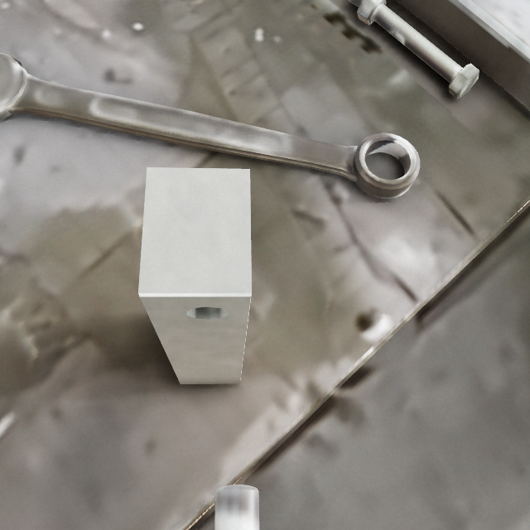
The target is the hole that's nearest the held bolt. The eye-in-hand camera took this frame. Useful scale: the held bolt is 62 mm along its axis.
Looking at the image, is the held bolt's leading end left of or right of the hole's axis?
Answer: right
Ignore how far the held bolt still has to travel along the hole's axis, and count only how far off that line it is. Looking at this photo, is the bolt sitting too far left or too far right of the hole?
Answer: It's sitting too far right.
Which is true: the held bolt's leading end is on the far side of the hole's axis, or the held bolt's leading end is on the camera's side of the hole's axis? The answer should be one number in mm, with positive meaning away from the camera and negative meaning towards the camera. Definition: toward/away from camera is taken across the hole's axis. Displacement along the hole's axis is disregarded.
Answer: -6
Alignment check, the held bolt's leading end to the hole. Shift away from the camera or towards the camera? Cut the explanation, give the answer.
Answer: away
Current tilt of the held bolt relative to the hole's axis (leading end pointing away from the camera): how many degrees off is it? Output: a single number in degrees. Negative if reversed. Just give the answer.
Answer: 4
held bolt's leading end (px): (236, 484)
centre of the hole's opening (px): (207, 313)
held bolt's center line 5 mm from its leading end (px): (236, 522)
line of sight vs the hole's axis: 73°
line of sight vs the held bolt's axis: 86°
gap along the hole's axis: 28 mm
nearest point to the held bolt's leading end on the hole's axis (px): (204, 485)
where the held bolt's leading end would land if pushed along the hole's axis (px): (236, 303)
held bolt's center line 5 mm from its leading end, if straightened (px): (237, 522)
